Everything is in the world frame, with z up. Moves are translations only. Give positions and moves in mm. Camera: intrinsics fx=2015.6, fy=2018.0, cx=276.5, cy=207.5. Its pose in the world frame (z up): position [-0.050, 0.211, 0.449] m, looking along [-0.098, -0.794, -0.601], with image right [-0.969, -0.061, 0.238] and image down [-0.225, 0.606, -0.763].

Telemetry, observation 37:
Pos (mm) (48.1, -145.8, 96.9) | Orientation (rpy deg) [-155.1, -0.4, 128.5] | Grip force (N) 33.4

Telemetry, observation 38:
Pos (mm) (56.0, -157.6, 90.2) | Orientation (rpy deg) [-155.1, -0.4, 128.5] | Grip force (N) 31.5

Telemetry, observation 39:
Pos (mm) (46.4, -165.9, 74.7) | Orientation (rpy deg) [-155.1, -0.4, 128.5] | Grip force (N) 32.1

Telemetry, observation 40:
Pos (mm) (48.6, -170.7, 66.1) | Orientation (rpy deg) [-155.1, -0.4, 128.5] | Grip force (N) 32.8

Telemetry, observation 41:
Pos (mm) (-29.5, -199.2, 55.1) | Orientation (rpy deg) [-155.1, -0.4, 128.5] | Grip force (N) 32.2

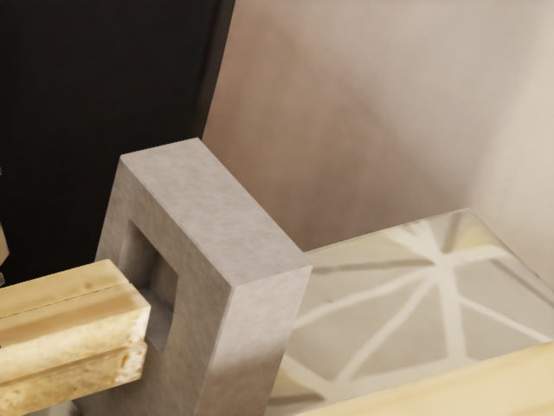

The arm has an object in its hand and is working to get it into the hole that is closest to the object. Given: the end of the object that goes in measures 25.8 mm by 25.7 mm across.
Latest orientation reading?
[-155.1, -0.4, 128.5]

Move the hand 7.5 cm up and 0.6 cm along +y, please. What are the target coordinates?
(-29.5, -193.2, 130.1)
